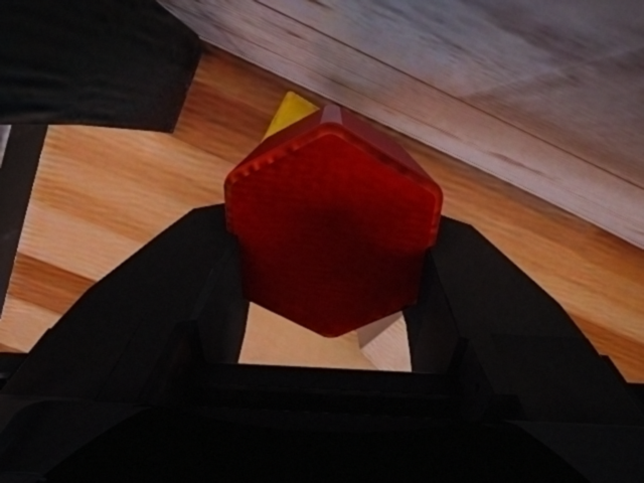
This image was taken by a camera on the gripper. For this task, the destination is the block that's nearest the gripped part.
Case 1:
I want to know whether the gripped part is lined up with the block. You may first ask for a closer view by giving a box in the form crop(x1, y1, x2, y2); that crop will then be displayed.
crop(180, 70, 460, 350)
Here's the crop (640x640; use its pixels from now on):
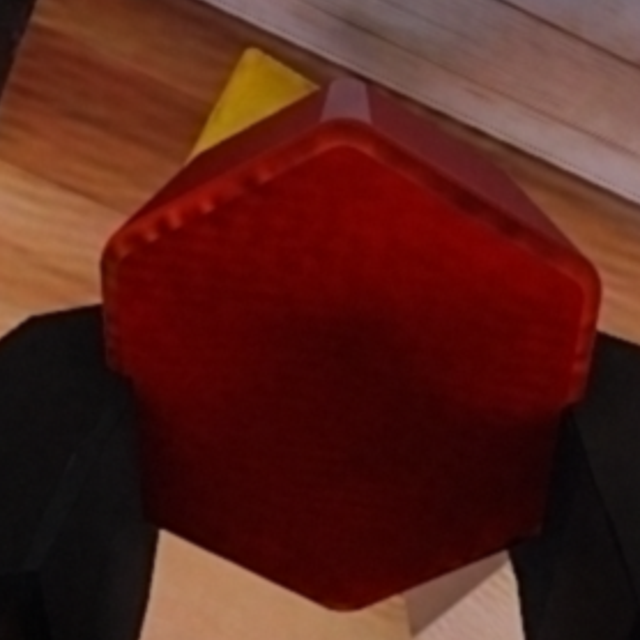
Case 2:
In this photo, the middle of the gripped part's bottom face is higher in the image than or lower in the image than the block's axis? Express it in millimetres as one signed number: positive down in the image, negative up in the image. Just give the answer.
6
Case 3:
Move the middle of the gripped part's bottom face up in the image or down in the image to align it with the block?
up
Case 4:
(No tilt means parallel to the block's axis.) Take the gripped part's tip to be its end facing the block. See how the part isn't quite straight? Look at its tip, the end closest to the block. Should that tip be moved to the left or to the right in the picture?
Left
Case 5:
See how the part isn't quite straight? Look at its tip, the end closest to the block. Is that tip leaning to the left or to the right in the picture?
Right
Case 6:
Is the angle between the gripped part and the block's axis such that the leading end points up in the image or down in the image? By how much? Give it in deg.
8 degrees up
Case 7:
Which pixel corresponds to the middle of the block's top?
(291, 210)
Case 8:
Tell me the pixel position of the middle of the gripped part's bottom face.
(346, 261)
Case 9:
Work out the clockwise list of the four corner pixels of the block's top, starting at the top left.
(247, 45), (446, 165), (330, 361), (140, 254)
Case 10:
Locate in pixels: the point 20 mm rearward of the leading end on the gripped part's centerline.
(345, 314)
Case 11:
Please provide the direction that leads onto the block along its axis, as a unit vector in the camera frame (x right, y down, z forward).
[0.00, -0.27, 0.96]
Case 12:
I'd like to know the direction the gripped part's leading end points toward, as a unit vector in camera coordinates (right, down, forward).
[0.03, -0.40, 0.92]
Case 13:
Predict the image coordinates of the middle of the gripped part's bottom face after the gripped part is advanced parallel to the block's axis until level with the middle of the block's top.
(344, 254)
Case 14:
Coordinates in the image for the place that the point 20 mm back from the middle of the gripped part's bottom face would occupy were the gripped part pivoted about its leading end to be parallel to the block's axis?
(351, 287)
